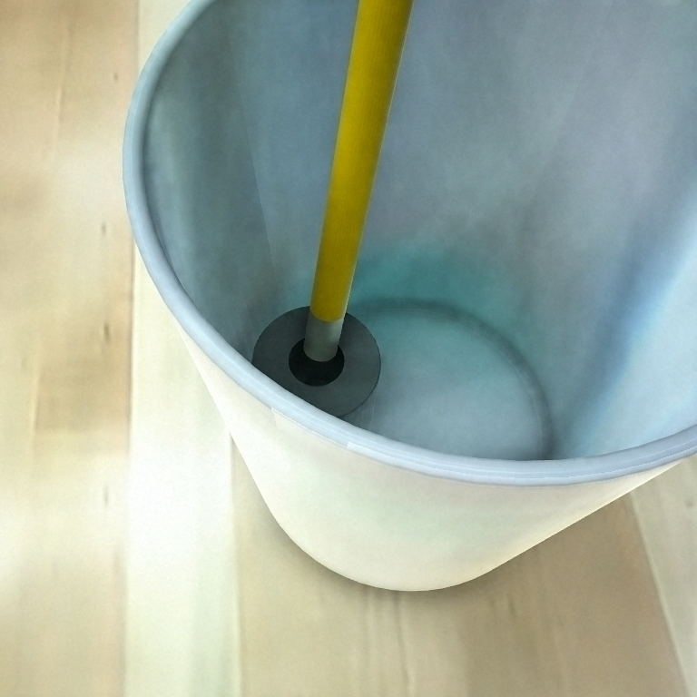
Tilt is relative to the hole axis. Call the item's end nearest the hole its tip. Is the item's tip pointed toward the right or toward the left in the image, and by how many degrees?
Toward the left, 6°

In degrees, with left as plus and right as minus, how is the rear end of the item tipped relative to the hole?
-6°

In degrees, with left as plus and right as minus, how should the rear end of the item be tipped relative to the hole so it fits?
+6°

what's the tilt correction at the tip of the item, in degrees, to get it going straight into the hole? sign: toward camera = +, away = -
-11°

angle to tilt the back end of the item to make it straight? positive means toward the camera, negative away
+11°

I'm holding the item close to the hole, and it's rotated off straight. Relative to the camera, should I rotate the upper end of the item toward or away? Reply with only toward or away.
toward
